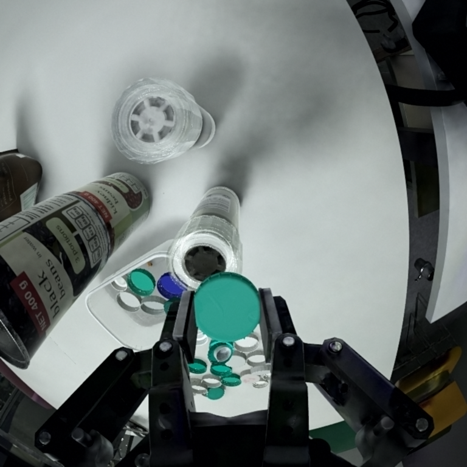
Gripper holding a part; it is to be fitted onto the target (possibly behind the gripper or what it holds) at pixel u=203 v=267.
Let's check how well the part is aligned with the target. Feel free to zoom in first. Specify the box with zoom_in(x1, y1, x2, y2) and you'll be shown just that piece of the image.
zoom_in(140, 210, 380, 450)
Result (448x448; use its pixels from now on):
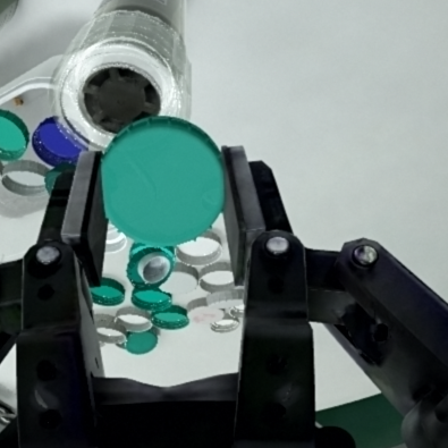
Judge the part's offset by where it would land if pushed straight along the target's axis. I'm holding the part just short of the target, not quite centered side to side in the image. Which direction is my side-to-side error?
Rightward.
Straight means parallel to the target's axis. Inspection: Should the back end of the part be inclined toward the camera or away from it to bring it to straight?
The back end should be inclined 28° away from the camera.
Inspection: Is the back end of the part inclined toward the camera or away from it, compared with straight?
The back end is inclined 28° toward the camera.
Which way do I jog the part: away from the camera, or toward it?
toward
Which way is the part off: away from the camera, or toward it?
away
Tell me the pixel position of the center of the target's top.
[118, 107]
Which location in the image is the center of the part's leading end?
[162, 179]
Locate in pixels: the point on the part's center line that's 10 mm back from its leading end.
[162, 187]
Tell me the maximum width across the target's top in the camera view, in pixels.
146 px
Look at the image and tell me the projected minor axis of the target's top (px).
122 px
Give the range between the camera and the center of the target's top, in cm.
13.8 cm
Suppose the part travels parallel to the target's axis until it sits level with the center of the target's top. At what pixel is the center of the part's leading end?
[164, 154]
